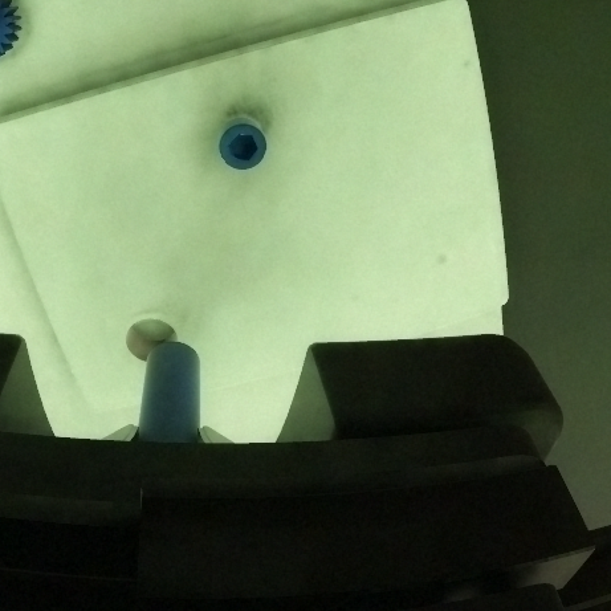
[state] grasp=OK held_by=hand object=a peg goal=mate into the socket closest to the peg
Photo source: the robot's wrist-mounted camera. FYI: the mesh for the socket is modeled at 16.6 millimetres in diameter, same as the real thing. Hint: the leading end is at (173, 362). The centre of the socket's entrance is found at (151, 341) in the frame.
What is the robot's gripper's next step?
Move the peg 7.4 mm to the left and 3.9 mm further from the camera. Then push it straight in.

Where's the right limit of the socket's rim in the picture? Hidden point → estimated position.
(177, 343)

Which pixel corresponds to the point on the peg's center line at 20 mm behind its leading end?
(171, 402)

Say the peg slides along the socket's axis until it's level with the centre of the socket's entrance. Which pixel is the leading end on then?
(175, 333)

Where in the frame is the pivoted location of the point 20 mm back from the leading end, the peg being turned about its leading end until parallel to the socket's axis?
(170, 403)
